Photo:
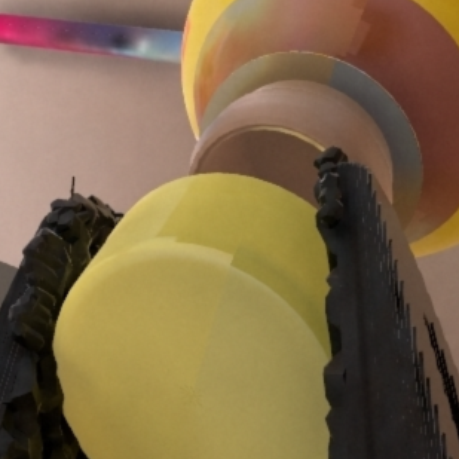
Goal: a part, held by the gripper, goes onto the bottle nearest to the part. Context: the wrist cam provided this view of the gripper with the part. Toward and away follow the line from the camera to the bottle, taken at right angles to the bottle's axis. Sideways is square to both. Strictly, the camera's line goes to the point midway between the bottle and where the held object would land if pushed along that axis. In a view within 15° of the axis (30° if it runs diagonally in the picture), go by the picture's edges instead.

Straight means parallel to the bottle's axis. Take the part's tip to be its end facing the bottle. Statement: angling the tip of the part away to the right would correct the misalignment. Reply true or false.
true
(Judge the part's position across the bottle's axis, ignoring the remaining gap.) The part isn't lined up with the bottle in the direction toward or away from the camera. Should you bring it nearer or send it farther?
Farther
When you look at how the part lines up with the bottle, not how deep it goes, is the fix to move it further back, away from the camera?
Yes
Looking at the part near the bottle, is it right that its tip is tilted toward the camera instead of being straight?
No
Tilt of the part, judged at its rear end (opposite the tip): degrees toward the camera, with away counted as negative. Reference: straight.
4°
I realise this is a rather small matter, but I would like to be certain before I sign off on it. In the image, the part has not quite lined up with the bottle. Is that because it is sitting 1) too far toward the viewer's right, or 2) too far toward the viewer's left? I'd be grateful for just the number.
1
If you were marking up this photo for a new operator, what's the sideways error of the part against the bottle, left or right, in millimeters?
Right, 2 mm
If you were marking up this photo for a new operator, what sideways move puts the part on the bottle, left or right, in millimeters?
Left, 2 mm
